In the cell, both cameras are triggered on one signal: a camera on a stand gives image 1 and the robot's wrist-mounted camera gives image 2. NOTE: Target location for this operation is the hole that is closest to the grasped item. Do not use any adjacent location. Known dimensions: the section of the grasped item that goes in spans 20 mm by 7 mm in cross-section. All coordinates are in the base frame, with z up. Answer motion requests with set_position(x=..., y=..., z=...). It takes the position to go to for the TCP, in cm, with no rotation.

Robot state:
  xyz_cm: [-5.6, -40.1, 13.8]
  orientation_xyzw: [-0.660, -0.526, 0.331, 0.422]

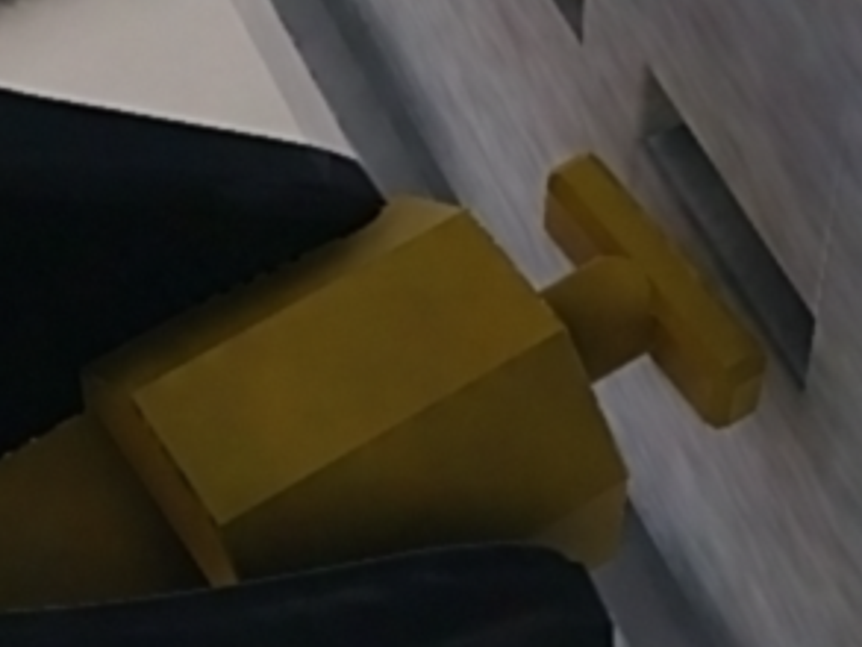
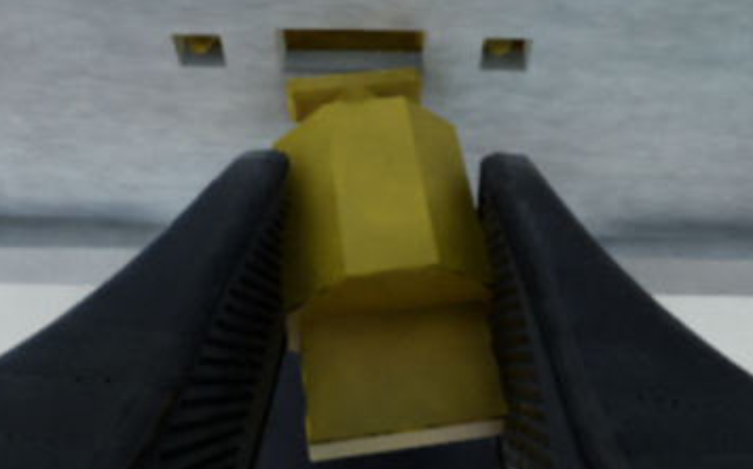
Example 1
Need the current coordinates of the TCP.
[-5.6, -40.1, 13.8]
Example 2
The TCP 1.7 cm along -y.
set_position(x=-5.6, y=-41.8, z=13.8)
